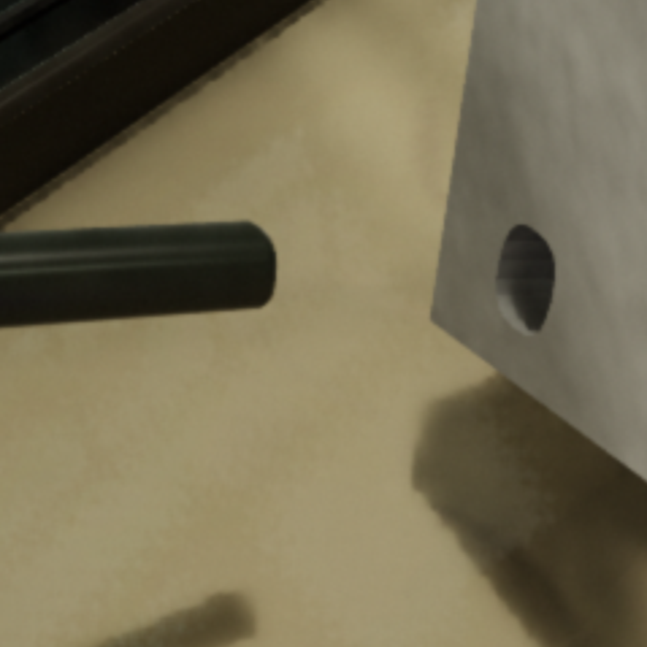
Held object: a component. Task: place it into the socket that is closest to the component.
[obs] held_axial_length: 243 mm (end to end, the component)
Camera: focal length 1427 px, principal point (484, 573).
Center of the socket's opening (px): (524, 280)
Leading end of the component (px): (266, 263)
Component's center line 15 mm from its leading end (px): (108, 273)
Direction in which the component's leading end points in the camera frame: [0.85, -0.17, 0.50]
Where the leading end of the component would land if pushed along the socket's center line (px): (504, 262)
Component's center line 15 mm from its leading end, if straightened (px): (107, 264)

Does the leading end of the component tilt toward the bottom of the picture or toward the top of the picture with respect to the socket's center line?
Up

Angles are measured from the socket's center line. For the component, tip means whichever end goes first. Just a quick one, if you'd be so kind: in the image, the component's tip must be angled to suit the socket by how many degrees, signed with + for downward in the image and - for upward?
+3°

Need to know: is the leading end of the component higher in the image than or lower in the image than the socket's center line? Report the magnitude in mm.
2 mm higher

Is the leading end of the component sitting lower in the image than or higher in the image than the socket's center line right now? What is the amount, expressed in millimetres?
2 mm higher

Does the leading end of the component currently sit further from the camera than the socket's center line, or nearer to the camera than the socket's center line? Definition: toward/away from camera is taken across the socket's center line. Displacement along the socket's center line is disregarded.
Further

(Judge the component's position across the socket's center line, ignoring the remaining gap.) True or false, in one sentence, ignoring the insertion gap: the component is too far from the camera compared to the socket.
True, it is too far from the camera.
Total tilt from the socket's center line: 3 degrees
